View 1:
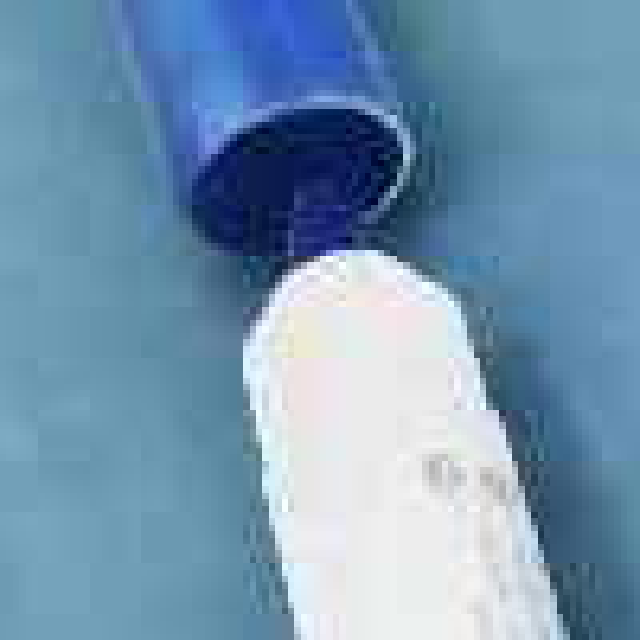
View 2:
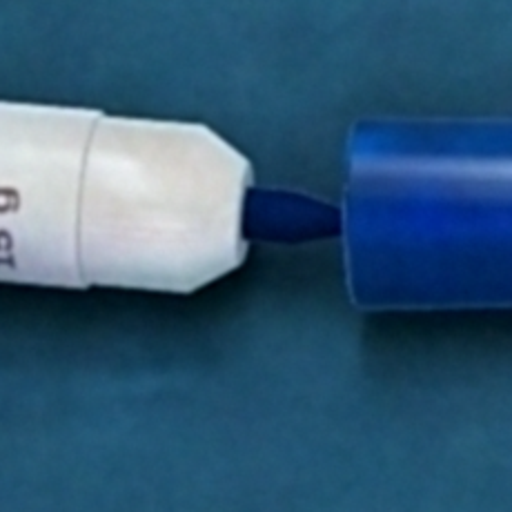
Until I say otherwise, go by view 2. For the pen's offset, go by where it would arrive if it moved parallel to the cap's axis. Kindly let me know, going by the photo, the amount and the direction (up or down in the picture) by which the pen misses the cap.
Down, 1 mm
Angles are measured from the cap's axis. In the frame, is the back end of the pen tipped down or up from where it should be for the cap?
up
